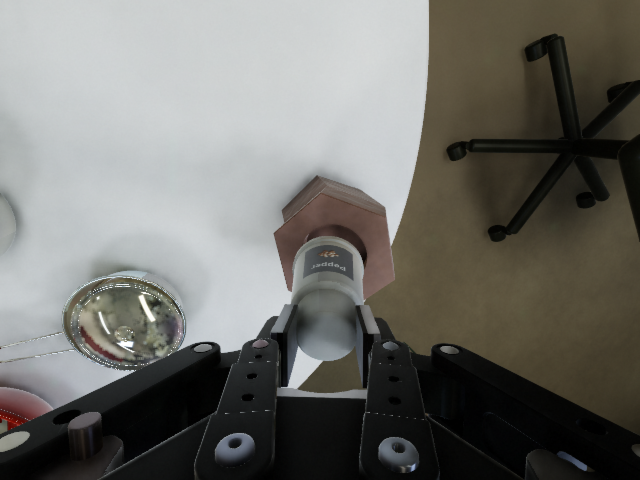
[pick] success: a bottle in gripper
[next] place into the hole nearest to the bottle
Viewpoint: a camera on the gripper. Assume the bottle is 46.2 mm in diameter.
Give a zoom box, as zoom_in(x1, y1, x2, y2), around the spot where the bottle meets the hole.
zoom_in(240, 190, 430, 380)
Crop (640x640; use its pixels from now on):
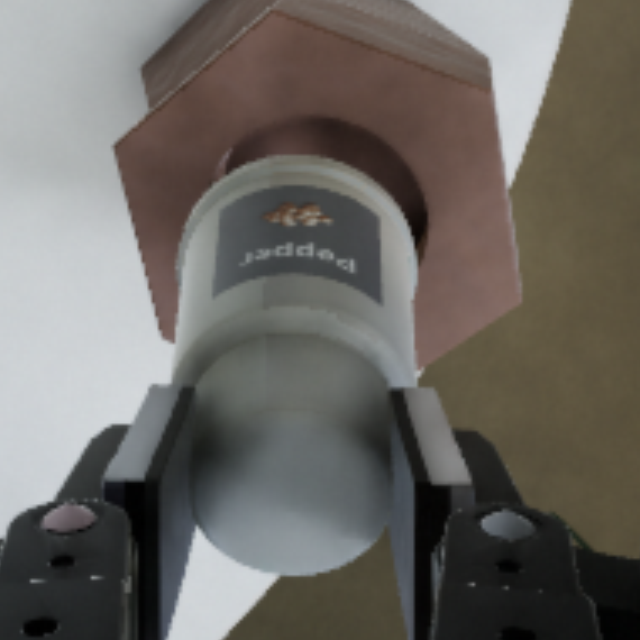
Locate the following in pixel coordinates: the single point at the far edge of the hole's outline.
[279, 317]
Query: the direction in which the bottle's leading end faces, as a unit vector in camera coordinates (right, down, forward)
[0.04, -0.37, 0.93]
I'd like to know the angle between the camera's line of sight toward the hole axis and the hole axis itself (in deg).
23.3 degrees
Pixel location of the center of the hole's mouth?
[314, 224]
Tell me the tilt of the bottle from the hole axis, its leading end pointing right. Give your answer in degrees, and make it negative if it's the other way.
-8.5
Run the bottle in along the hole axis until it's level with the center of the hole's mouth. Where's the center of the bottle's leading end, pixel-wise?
[312, 222]
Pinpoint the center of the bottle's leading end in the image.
[296, 263]
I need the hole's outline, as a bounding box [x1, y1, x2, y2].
[204, 116, 427, 324]
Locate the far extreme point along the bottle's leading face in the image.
[260, 359]
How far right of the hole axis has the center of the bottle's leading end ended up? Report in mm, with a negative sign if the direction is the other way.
-0.6
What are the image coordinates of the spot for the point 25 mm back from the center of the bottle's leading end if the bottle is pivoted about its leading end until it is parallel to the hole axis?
[274, 321]
